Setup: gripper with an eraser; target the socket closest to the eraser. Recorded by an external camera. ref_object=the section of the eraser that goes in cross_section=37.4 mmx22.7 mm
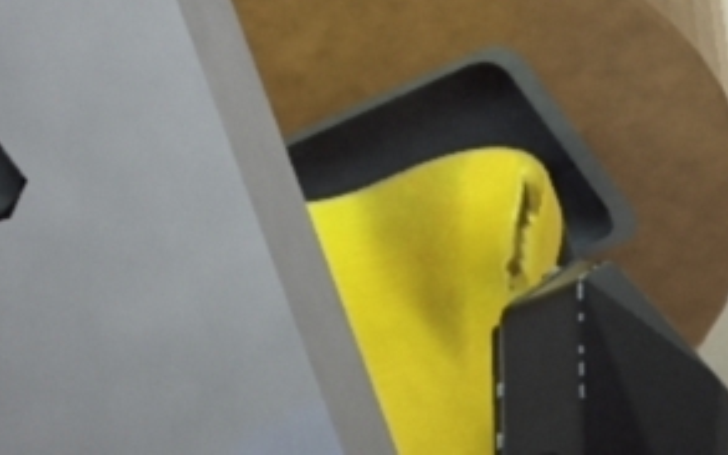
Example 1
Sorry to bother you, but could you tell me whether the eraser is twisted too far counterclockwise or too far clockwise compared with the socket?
Clockwise
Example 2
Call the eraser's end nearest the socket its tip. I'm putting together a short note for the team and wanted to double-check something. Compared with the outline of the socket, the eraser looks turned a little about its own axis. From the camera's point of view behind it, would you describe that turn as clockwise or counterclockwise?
Clockwise
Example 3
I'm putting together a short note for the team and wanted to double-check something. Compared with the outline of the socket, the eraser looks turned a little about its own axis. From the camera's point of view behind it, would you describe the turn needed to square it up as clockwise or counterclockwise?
Counterclockwise
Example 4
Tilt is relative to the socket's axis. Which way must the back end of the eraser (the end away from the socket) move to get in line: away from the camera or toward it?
Away from the camera
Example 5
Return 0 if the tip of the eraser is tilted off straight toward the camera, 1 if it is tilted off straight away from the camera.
1
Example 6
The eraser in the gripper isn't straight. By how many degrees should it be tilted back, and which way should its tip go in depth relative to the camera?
3°, tip toward the camera
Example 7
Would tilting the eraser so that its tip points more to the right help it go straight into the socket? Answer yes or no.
yes
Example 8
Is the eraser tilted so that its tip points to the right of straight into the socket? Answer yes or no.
no
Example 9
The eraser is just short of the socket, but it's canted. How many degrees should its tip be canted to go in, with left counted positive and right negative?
-2°
